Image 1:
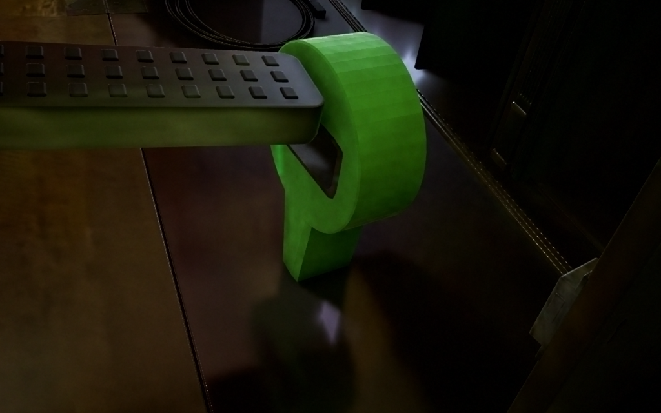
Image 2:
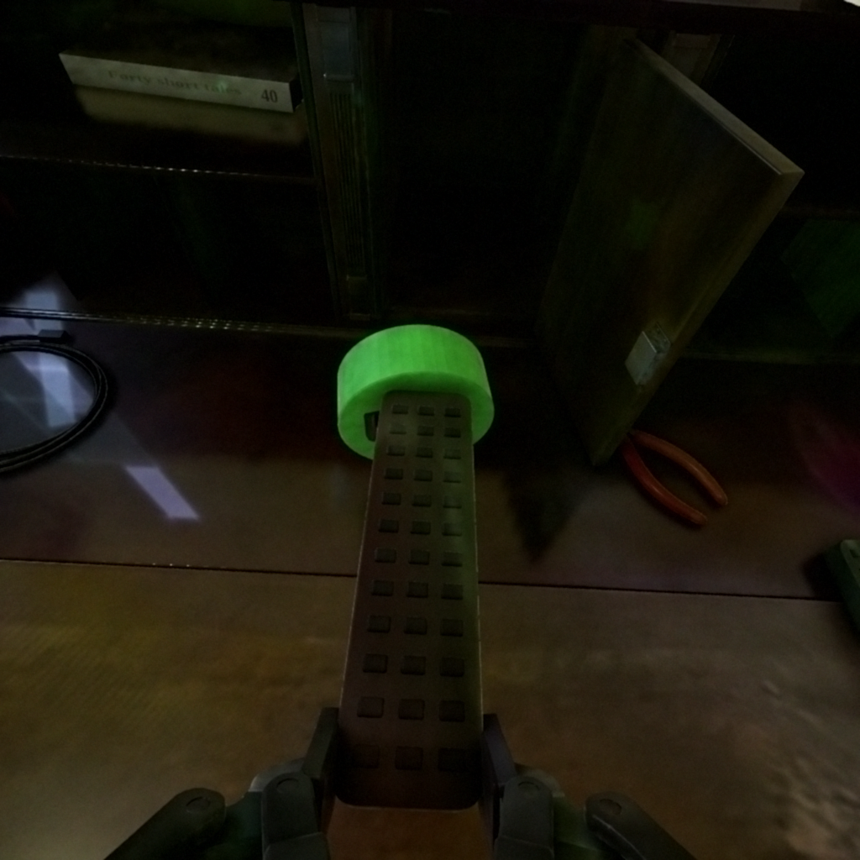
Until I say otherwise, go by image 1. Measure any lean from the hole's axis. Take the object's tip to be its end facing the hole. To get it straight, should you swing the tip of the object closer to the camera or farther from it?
farther
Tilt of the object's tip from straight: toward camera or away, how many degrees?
Toward, 4°
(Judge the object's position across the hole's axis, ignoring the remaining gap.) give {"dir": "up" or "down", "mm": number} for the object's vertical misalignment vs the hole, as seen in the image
{"dir": "up", "mm": 18.6}
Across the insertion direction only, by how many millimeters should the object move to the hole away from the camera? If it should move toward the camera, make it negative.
+18.7 mm
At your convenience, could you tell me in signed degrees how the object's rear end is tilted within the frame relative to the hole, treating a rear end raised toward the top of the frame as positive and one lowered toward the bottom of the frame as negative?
+10°
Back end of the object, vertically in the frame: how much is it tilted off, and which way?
10°, up
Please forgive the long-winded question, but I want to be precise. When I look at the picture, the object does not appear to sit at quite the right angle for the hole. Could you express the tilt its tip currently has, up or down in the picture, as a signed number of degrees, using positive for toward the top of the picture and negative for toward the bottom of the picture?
-10°
